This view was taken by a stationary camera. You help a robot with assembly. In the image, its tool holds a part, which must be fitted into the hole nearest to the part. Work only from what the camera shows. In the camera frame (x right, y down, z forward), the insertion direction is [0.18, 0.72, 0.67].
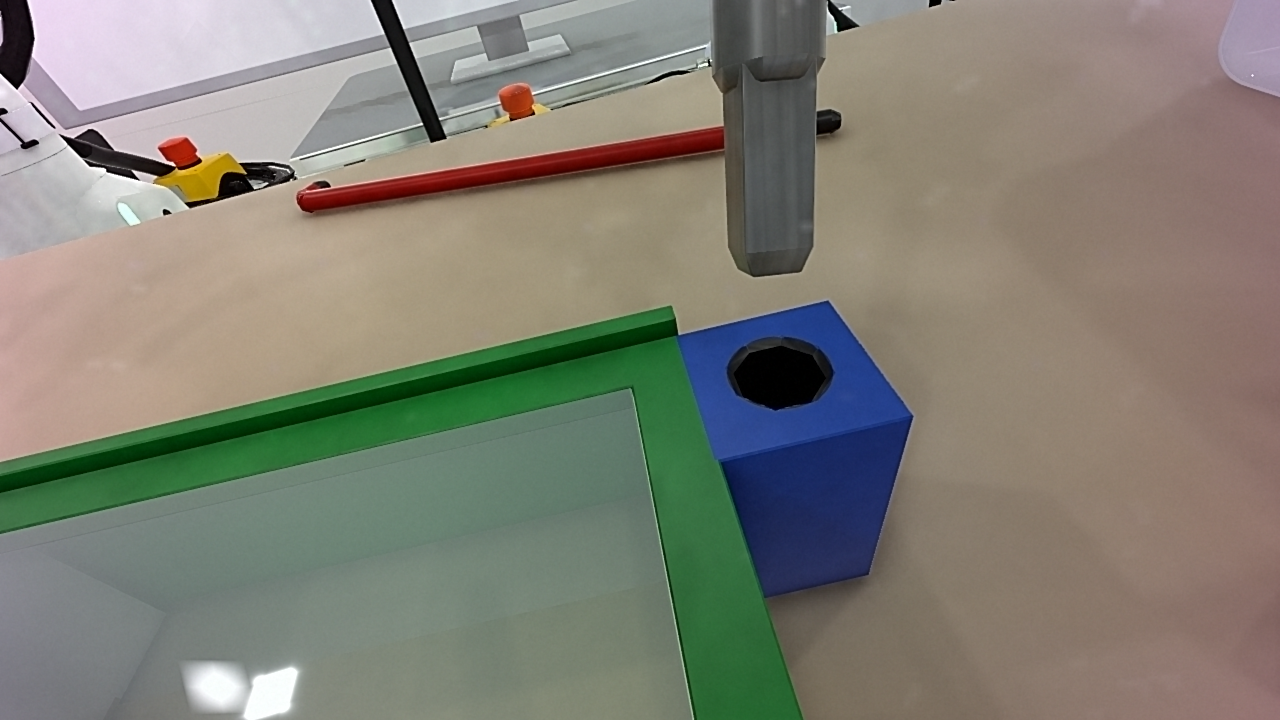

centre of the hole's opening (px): [778, 370]
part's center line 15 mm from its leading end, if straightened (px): [767, 148]
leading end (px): [768, 271]
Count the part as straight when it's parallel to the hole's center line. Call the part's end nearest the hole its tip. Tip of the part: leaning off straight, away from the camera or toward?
Toward
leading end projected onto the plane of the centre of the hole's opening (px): [769, 392]
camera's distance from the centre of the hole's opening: 8.2 cm
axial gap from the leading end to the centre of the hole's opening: 21.7 mm
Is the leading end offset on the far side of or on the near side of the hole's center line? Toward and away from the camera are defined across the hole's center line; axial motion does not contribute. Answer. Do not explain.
near side
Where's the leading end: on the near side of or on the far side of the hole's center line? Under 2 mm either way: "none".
near side
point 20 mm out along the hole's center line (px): [779, 261]
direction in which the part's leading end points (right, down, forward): [0.09, 0.95, 0.31]
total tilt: 24.8°
